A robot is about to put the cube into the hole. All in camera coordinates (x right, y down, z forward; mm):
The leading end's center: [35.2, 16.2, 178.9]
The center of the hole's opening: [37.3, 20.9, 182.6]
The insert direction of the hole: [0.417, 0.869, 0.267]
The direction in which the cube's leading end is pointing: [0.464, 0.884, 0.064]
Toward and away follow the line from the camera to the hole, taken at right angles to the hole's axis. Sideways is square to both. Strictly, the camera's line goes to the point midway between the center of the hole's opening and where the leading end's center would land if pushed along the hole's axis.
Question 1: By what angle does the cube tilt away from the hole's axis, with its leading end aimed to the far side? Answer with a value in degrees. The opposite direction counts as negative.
-11
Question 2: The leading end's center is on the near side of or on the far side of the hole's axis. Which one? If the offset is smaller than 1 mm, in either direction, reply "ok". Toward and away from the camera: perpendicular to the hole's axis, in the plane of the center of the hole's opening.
near side
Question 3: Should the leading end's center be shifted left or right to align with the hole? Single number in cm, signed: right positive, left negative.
-0.04
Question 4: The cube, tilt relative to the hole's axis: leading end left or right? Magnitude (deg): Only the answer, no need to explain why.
right, 4°
